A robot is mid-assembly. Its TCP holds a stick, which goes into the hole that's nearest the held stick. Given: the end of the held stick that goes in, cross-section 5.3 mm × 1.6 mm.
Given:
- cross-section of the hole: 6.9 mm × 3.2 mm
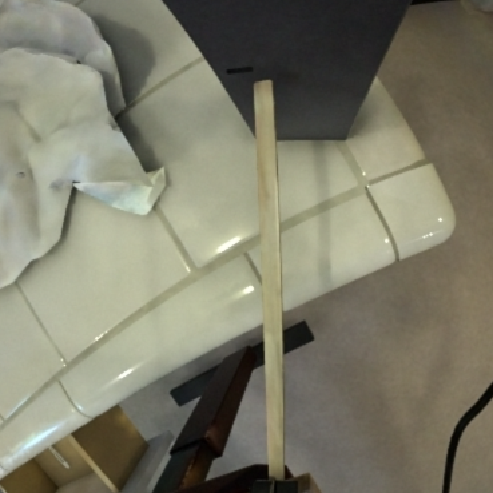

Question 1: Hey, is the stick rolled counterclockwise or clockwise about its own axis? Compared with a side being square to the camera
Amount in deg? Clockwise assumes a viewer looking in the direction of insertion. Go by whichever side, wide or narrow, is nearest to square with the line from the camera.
Unclear from this view: somewhere between 7° clockwise and 23° counterclockwise. I'd look again from closer, or from another side.

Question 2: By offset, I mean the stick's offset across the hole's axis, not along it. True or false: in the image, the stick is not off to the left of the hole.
True

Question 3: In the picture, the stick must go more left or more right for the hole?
More left

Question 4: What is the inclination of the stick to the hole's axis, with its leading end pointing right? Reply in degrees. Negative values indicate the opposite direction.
1

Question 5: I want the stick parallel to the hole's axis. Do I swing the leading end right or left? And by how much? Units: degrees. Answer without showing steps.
1° left

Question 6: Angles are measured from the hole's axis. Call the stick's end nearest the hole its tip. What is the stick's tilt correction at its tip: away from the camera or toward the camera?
The tip needs 4° toward the camera.

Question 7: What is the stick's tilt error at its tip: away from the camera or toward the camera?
The tip is off by 4° away from the camera.

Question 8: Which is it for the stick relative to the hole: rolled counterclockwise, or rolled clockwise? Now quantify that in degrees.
Can't tell exactly from this view: probably between 5° counterclockwise and 36° counterclockwise. I'd look again from closer, or from another side.

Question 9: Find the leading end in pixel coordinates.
(263, 82)

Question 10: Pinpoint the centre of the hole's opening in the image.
(239, 70)

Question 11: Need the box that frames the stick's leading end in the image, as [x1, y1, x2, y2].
[252, 79, 273, 84]

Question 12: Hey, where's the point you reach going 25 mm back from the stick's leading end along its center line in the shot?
(267, 162)

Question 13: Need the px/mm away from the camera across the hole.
1.6

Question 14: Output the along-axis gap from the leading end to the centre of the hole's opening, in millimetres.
3.8

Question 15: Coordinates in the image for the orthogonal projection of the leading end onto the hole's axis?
(240, 81)

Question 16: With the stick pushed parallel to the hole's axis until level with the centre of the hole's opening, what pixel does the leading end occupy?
(262, 70)
